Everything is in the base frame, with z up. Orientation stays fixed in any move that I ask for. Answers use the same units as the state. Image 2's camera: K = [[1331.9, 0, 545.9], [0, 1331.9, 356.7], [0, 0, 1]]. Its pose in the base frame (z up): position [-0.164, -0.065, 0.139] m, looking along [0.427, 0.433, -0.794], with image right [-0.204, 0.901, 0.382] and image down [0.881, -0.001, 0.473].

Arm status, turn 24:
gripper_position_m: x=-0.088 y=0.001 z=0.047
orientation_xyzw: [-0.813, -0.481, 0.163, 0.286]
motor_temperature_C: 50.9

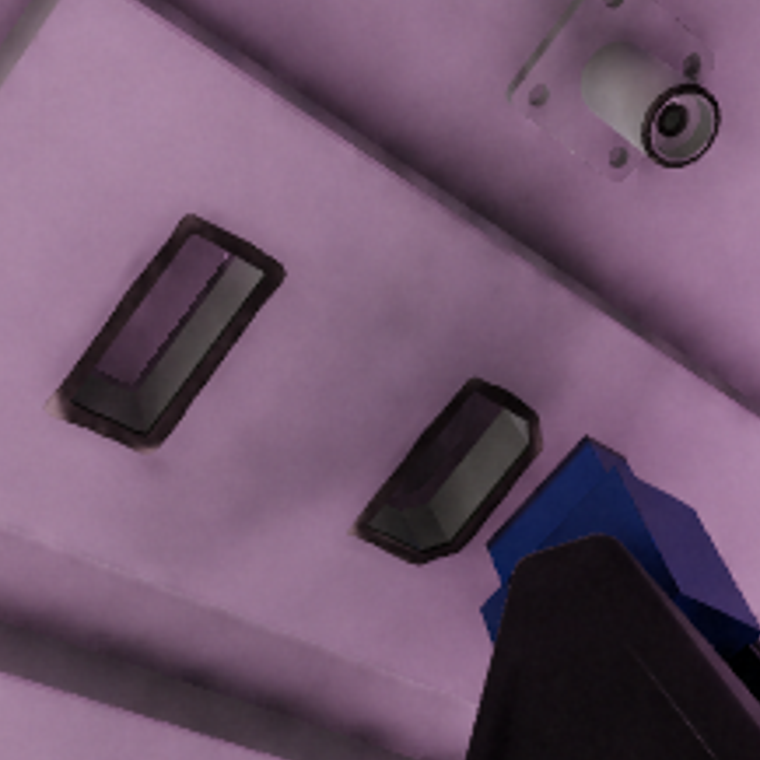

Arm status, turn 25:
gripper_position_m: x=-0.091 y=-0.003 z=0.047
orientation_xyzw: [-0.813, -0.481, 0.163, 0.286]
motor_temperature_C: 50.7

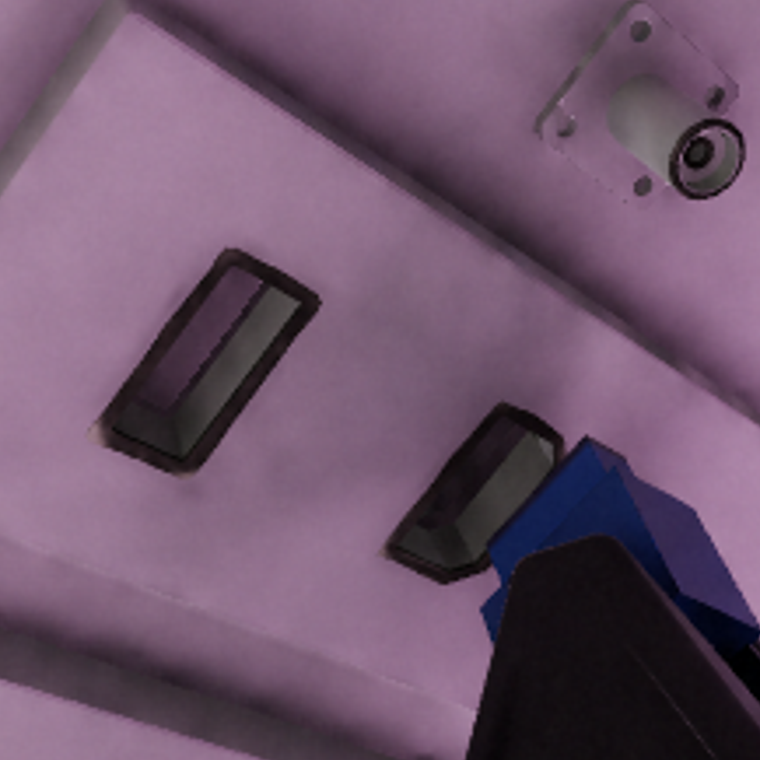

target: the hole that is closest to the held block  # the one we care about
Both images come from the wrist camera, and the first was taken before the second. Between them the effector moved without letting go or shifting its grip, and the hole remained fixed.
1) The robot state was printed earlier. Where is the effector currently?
x=-0.091 y=-0.003 z=0.047
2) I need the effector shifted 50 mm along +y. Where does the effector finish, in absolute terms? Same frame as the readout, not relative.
x=-0.091 y=0.047 z=0.047
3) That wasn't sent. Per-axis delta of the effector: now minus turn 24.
x=-0.003 y=-0.004 z=0.000
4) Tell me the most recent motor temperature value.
50.7 C
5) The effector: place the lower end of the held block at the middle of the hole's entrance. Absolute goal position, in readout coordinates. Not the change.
x=-0.085 y=-0.007 z=0.038
